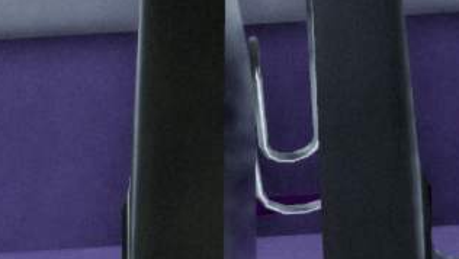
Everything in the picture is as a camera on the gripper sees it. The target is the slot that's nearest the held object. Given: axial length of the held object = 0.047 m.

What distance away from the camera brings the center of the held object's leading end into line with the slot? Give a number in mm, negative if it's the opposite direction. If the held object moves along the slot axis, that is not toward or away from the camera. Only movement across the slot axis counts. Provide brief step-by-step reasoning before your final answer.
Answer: Leading end at [304, 211], slot at [283, 204]
Gap along the axis ≈ 1.0 mm
Pushed straight in, it lands at [305, 215]
Its miss has a component of 14.1 px toward the camera
Scale that way ≈ 8.7 px/mm
Offset = 14.1 / 8.7 = 1.6 mm
Answer: 1.6
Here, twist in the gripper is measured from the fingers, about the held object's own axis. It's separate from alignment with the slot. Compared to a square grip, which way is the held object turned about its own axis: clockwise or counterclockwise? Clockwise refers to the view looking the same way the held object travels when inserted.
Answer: counterclockwise
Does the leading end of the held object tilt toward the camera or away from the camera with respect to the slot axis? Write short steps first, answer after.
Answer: If it were straight, the held object would be seen about 24° from end-on
It's seen about 35° from end-on
Its tail end leans 35 - 24 = 11° away from the camera, so its leading end points toward the camera
Answer: toward
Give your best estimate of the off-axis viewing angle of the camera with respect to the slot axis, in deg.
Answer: 24 degrees
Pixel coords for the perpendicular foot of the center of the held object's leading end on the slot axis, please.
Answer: [283, 201]
